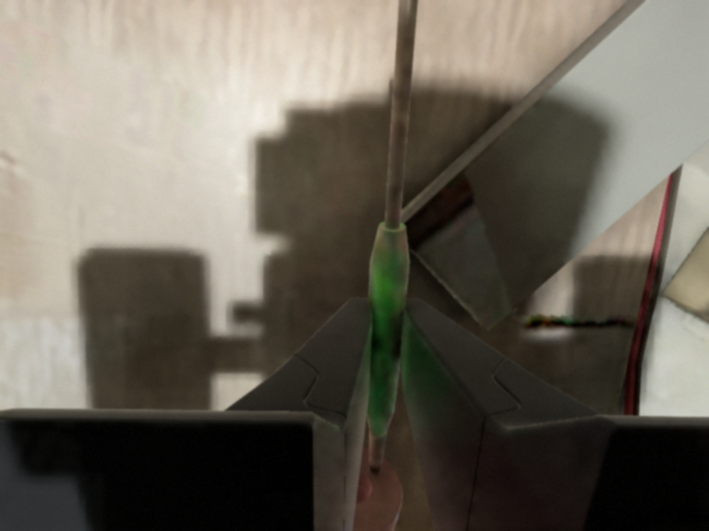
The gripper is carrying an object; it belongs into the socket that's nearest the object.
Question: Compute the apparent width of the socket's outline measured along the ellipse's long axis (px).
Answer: 40 px
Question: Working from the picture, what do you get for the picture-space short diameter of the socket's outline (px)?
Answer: 34 px
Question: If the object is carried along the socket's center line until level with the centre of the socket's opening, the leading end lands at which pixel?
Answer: (374, 473)
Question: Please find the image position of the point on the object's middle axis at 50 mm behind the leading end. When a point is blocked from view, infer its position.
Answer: (386, 313)
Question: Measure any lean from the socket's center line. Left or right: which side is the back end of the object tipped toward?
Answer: Left
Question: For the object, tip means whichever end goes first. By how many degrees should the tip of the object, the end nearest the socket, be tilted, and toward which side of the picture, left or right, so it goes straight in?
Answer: 7° to the left
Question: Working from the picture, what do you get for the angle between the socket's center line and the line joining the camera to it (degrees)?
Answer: 38°
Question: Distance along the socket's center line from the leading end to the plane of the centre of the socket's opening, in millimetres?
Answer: 1.2 mm
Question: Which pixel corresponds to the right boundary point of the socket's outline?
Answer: (371, 491)
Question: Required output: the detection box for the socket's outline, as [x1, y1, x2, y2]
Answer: [332, 468, 371, 503]
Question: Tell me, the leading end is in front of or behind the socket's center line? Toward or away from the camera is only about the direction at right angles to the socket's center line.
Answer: Behind
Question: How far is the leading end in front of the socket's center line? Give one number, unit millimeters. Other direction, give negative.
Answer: -5.4
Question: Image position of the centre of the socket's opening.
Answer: (352, 485)
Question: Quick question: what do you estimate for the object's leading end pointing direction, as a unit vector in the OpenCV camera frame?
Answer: [-0.03, 0.87, 0.49]
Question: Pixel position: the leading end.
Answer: (375, 470)
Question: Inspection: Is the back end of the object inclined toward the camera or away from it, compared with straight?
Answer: The back end is inclined 2° toward the camera.
